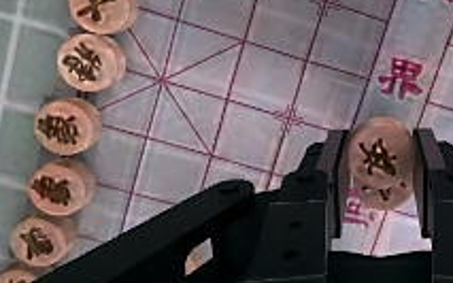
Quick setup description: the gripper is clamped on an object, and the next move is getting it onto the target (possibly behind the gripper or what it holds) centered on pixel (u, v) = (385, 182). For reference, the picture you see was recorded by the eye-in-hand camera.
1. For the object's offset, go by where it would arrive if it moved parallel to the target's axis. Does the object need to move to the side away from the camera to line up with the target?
Yes
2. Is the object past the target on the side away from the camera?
No
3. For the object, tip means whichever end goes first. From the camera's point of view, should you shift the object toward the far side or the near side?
The far side
